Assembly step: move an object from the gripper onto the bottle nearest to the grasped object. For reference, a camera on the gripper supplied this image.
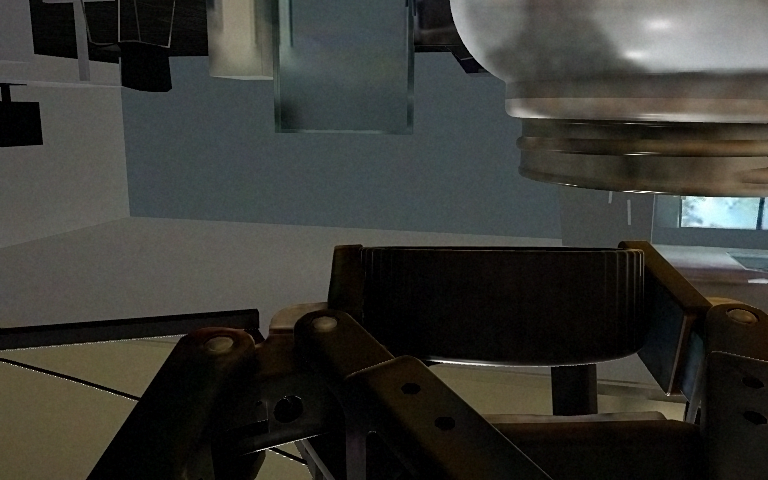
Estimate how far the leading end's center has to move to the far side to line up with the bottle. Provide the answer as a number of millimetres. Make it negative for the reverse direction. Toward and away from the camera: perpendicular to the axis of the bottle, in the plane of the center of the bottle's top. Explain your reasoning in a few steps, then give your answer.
Leading end at (496, 247), bottle at (655, 179)
Gap along the axis ≈ 19.2 mm
Pushed straight on, it lands at (500, 169)
Its miss has a component of 3.2 px to the far side
Scale that way ≈ 0.38 px/mm
Offset = 3.2 / 0.38 = 8.4 mm
=> -8.4
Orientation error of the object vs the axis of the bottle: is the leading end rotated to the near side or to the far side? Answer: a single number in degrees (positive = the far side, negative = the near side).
10
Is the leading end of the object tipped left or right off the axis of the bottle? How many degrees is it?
4 degrees left
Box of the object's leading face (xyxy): [358, 245, 645, 251]
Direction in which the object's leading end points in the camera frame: [0.01, -1.00, -0.01]
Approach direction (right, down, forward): [0.02, -0.98, -0.20]
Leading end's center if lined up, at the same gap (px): (646, 267)
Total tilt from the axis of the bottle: 11 degrees
